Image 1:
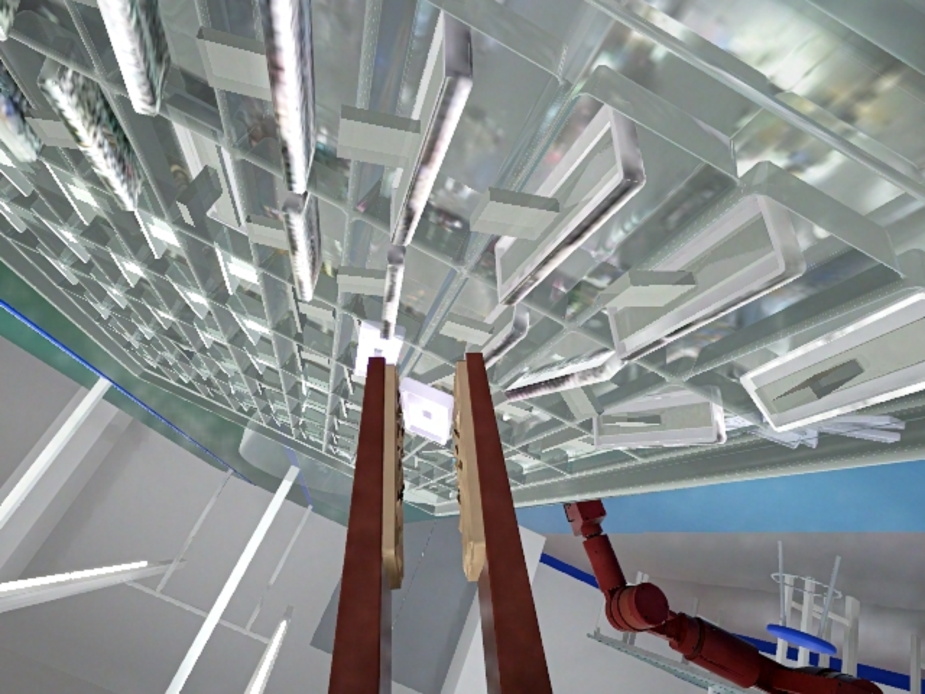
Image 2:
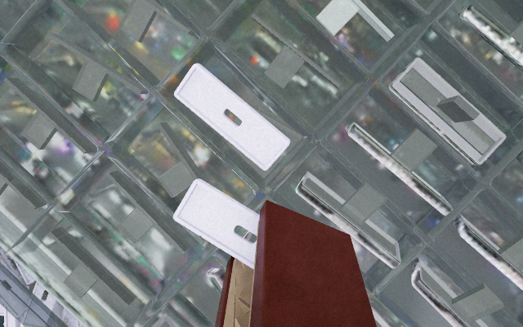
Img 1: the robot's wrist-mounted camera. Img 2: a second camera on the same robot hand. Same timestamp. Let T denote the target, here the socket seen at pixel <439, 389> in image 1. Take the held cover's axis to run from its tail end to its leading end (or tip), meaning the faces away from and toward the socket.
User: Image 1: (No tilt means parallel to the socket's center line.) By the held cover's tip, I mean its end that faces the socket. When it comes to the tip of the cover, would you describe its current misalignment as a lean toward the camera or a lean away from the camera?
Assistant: Toward
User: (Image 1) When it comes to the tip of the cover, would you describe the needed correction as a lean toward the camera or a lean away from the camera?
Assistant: Away
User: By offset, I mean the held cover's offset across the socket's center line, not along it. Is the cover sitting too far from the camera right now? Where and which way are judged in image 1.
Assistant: No
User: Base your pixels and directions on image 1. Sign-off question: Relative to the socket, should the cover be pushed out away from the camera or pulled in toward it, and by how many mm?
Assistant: Out away from the camera, 25 mm
